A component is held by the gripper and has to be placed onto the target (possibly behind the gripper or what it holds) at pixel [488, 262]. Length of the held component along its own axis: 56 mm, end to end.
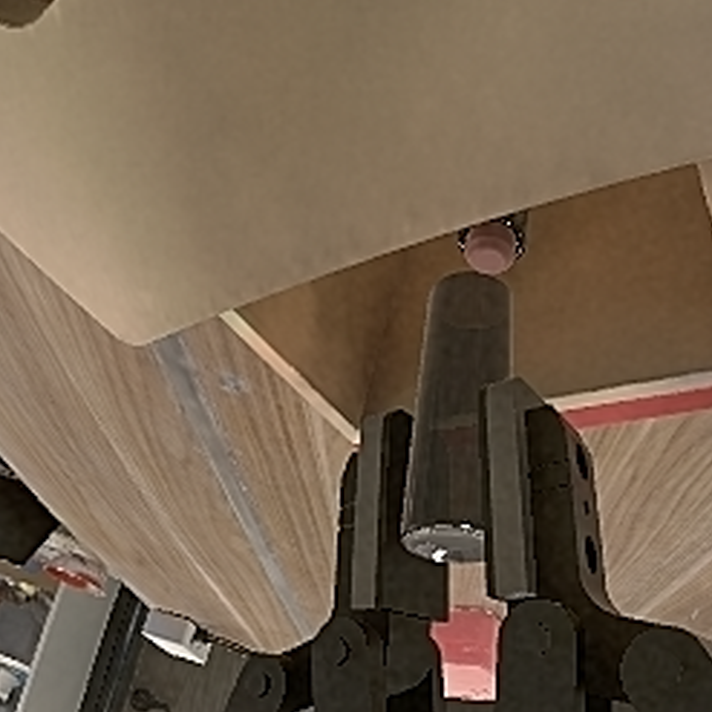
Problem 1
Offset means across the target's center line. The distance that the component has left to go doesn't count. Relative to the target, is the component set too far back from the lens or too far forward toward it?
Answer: Too far back from the lens, 3.5 mm.
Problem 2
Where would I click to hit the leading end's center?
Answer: (471, 302)
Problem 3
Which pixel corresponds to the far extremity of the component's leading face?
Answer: (466, 329)
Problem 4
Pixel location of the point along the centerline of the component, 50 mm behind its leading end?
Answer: (456, 512)
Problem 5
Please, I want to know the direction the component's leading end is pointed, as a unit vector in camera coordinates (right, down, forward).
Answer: [0.07, -0.82, 0.57]
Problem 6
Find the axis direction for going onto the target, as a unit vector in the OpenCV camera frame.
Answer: [0.15, -0.81, 0.57]
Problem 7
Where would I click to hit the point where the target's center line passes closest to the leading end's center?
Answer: (482, 292)
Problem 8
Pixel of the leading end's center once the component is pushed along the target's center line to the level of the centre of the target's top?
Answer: (477, 271)
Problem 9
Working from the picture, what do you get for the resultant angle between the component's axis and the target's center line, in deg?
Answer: 5 degrees
